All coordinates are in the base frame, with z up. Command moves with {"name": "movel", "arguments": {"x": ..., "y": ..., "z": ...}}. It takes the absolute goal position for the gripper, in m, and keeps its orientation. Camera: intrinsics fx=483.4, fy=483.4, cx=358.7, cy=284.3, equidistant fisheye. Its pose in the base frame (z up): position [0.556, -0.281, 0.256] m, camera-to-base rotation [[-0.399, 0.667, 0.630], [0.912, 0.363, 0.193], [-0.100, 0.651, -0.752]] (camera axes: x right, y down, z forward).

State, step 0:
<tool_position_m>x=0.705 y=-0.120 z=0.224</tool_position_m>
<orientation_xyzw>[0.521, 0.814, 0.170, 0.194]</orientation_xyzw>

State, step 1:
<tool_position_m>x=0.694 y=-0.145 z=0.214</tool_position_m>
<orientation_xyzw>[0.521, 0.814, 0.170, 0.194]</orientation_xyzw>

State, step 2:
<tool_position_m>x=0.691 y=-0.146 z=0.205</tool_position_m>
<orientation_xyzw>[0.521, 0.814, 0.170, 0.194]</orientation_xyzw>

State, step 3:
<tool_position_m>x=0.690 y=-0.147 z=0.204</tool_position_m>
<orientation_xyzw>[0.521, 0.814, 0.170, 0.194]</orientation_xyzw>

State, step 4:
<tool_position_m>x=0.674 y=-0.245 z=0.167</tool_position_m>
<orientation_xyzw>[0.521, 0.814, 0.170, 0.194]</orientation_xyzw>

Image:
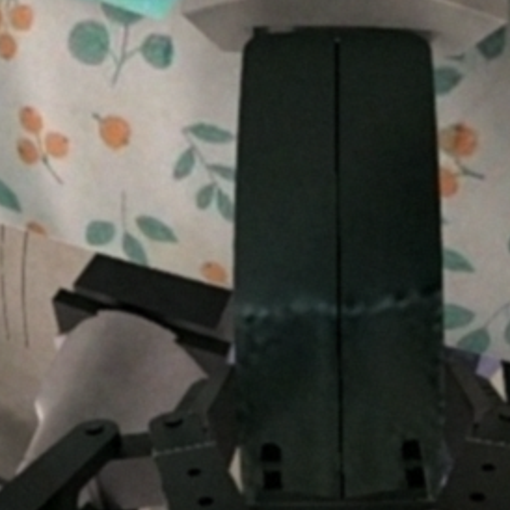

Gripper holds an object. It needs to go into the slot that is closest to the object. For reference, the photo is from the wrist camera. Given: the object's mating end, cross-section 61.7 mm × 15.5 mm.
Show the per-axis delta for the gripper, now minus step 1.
x=-0.020 y=-0.100 z=-0.047

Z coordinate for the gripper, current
0.167 m
